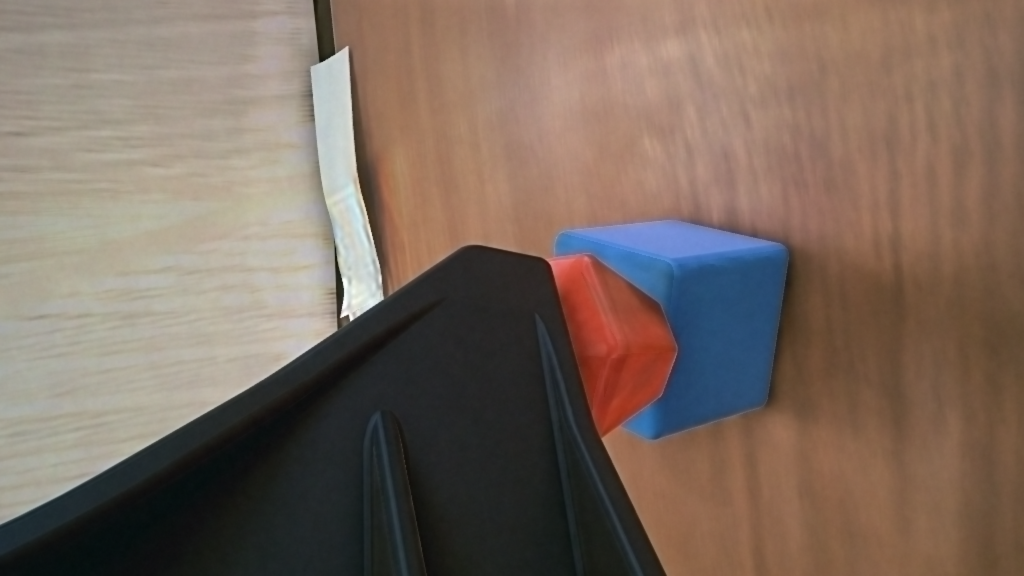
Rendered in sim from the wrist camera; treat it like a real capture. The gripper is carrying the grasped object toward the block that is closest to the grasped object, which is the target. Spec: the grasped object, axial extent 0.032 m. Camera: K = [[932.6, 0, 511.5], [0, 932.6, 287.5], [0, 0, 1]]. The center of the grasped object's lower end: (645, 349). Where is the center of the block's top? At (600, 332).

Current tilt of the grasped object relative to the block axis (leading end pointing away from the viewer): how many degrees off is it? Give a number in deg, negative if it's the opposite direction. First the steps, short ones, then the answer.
Leading end at (645, 349)
10 mm back along its center line: (588, 349)
If it were straight, that would be at (595, 360)
The difference has a component of 5.5 px away from the viewer
At about 4.73 px/mm, that's 5.5 / 4.73 = 1.2 mm
Its back end leans asin(1.2 / 10) = 7° that way, so its leading end points toward the viewer
=> -7
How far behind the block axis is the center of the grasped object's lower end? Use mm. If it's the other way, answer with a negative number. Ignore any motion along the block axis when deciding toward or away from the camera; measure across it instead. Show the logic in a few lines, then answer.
Leading end at (645, 349), block at (600, 332)
Gap along the axis ≈ 8.6 mm
Pushed straight on, it lands at (684, 340)
Its miss has a component of 80.3 px toward the viewer
Scale that way ≈ 4.42 px/mm
Offset = 80.3 / 4.42 = 18.2 mm
=> -18.2
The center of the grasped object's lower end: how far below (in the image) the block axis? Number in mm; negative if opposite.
4.1
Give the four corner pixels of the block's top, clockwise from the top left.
(551, 227), (672, 263), (653, 447), (539, 390)
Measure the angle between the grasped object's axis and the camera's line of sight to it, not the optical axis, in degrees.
52
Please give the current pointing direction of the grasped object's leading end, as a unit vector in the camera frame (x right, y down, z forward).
[0.87, 0.04, 0.49]
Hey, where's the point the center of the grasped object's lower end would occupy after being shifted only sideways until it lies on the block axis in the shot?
(561, 340)
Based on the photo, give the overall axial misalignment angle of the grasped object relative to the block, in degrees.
12
